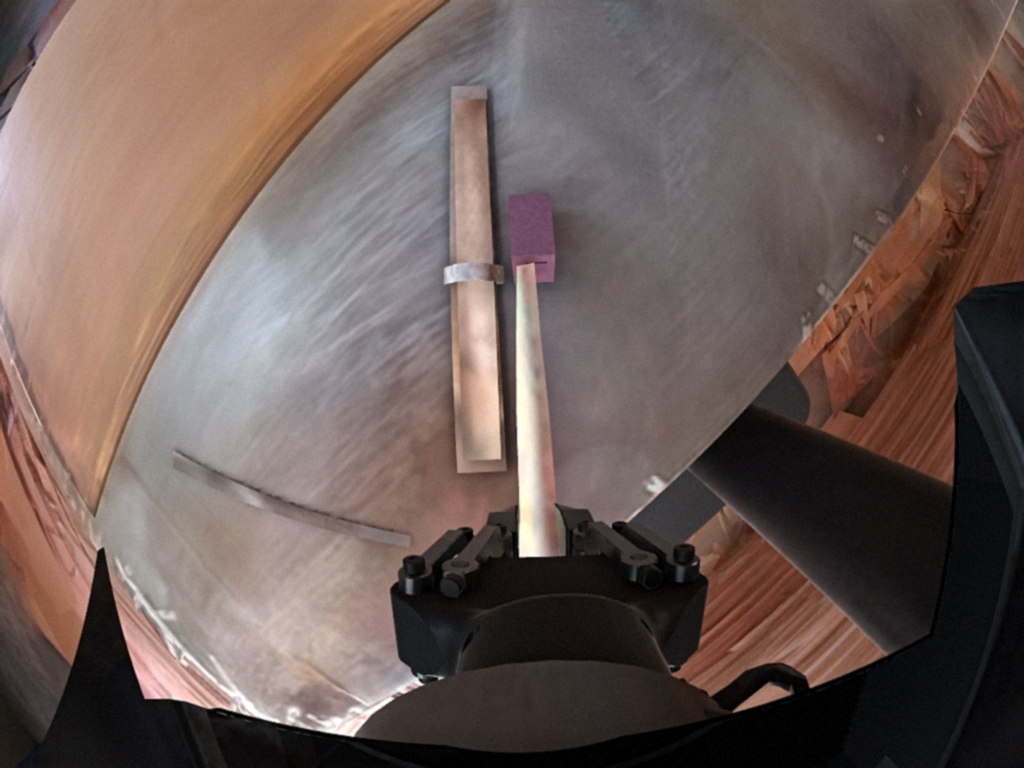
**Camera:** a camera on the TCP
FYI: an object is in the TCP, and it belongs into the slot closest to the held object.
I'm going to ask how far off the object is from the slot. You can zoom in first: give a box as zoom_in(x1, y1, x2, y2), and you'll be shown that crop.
zoom_in(480, 240, 580, 340)
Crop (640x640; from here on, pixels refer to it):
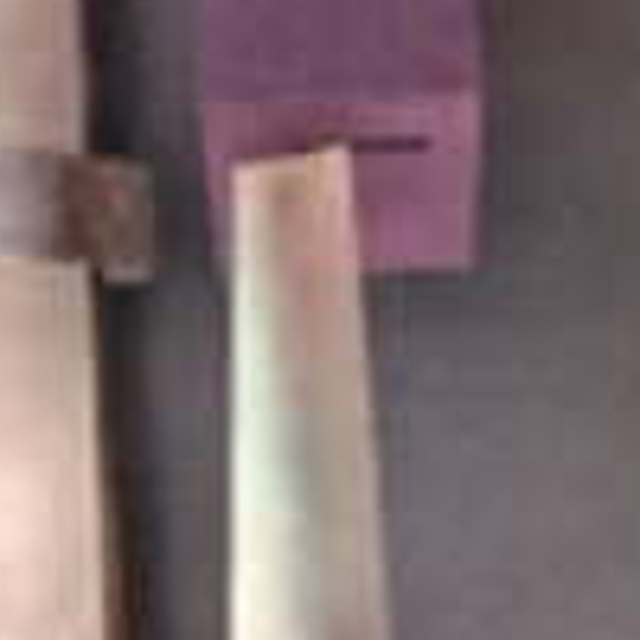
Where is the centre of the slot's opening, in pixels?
x=360, y=146
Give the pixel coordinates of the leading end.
x=290, y=157
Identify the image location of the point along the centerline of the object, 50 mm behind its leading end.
x=311, y=571
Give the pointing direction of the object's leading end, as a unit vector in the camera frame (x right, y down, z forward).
[-0.02, -0.92, 0.39]
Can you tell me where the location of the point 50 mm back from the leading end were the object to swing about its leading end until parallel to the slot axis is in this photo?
x=314, y=605
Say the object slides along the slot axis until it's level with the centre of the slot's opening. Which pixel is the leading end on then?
x=290, y=148
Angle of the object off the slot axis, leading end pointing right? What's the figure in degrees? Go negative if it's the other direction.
0
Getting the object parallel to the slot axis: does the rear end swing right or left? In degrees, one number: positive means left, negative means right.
0
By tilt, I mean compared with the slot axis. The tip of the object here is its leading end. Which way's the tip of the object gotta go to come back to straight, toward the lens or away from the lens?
Toward
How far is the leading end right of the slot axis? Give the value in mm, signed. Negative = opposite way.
-7.3
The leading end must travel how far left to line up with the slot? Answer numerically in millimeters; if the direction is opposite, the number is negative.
-7.3
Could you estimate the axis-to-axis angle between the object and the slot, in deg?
9 deg
